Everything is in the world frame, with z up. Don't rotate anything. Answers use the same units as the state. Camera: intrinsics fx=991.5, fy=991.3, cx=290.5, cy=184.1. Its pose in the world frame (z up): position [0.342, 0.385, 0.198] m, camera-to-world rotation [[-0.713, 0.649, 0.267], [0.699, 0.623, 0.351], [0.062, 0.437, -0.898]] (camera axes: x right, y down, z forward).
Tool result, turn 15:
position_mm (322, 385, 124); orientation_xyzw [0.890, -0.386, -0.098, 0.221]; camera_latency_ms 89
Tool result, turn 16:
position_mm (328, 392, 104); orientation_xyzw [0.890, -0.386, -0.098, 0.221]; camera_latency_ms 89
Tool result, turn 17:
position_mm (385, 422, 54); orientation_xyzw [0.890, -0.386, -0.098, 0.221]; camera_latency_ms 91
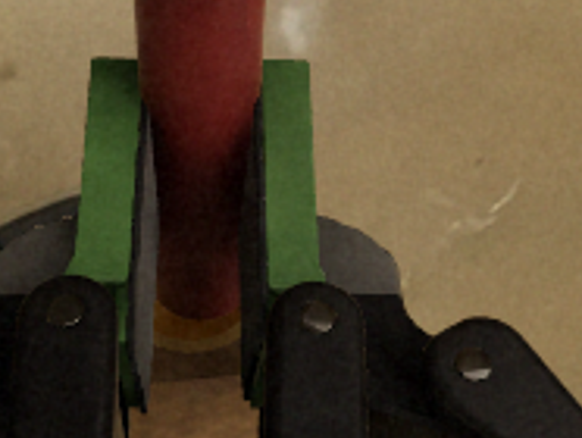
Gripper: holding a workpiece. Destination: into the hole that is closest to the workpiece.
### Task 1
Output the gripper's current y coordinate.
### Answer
422 mm
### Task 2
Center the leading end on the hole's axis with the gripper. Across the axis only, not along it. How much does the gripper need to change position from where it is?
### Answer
(1, -1, 0)
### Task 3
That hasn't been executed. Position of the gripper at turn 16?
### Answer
(328, 392, 104)
